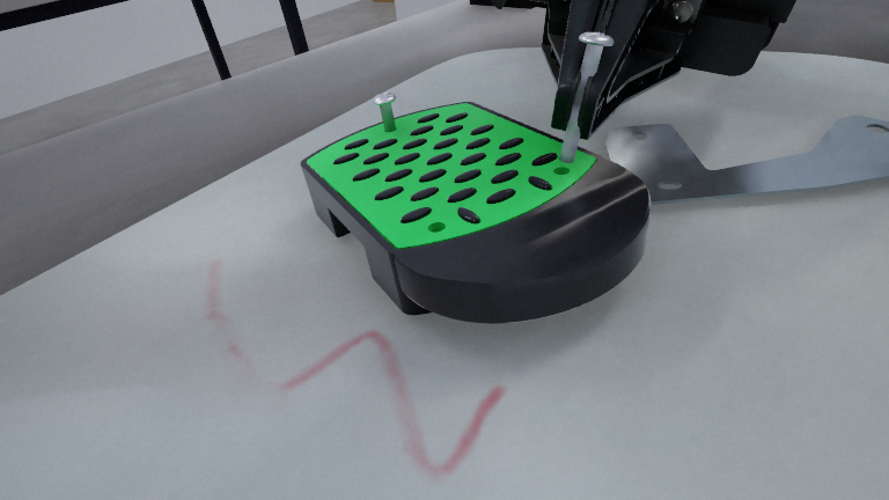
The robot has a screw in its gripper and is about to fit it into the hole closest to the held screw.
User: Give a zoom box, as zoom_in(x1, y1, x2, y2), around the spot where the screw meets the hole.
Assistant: zoom_in(460, 0, 660, 200)
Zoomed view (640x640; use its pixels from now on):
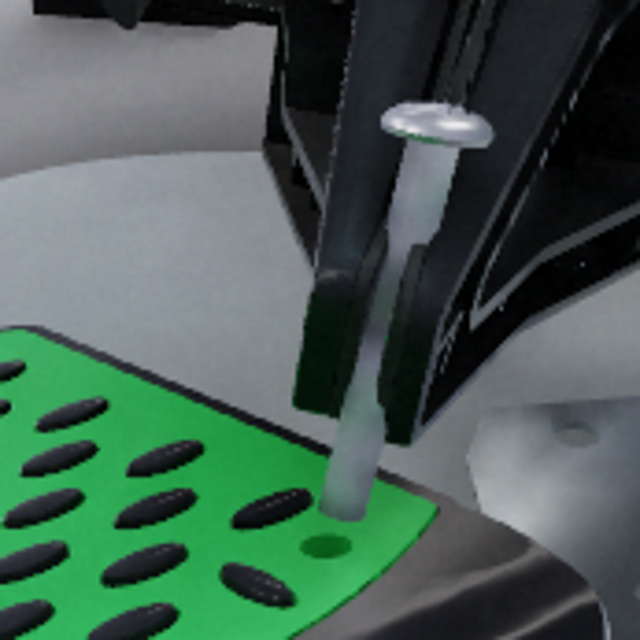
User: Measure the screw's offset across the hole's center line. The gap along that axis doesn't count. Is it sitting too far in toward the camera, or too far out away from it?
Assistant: Too far in toward the camera
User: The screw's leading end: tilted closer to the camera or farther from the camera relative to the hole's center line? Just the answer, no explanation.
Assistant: Closer
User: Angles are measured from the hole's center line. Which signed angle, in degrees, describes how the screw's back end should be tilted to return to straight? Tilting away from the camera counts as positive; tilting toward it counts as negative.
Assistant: -5°
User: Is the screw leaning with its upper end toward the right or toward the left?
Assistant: Its upper end is leaning toward the right.
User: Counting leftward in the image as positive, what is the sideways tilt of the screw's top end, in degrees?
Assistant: -14°
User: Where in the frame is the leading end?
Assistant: (341, 512)
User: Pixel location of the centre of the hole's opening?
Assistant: (326, 546)
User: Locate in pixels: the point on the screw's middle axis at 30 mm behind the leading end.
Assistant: (438, 120)
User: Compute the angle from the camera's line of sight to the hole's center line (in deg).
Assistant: 62°
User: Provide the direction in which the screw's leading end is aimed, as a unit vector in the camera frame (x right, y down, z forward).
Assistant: [-0.11, 0.84, 0.53]
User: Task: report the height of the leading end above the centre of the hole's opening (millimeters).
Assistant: 4 mm
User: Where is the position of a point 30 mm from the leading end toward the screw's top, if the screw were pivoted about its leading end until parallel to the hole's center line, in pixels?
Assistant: (337, 127)
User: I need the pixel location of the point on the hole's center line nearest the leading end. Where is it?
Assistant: (325, 507)
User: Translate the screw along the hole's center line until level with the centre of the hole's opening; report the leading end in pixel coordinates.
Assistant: (341, 552)
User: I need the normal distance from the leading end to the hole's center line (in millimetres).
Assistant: 2 mm
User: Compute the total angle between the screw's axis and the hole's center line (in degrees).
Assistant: 15°
